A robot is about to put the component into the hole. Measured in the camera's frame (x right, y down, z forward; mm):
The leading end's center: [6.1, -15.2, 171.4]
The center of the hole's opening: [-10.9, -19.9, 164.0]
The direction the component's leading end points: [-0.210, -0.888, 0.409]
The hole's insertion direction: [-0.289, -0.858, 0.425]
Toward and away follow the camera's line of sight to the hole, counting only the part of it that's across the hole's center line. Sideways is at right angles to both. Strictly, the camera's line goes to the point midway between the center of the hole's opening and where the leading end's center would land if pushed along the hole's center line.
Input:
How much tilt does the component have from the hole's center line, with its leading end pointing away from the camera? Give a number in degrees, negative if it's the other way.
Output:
-1

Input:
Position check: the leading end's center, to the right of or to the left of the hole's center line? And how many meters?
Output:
right, 0.0144 m

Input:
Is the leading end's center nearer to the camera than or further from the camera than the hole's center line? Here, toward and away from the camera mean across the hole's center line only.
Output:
further

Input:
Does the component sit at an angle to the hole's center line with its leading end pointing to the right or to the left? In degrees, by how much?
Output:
right, 5 deg
